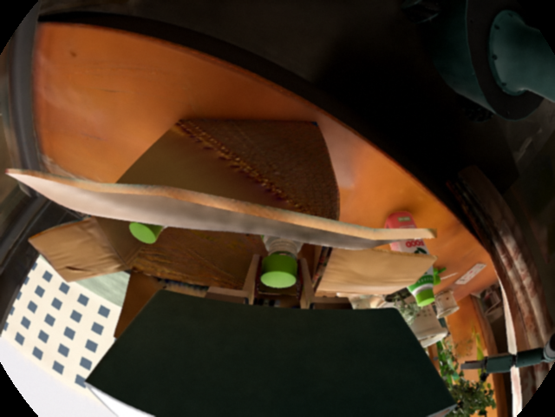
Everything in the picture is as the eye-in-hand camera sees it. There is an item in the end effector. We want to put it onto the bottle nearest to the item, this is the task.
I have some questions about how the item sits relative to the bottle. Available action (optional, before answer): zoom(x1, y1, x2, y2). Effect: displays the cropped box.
zoom(220, 220, 320, 320)
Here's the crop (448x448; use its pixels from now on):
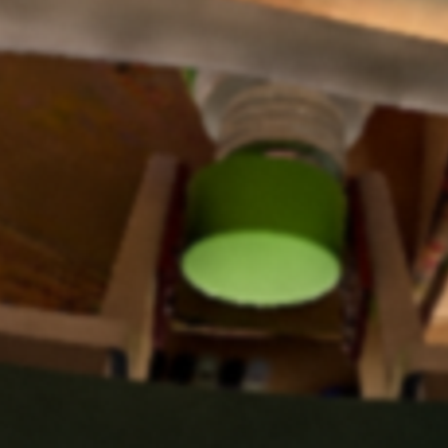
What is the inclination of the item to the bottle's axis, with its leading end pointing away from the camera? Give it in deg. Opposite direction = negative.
-1
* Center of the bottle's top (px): [280, 176]
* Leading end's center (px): [265, 199]
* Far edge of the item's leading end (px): [263, 238]
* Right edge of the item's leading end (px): [345, 202]
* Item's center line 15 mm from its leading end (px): [261, 265]
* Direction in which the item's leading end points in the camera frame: [0.05, -0.68, 0.73]
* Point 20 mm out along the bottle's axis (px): [275, 262]
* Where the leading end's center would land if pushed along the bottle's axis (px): [266, 176]
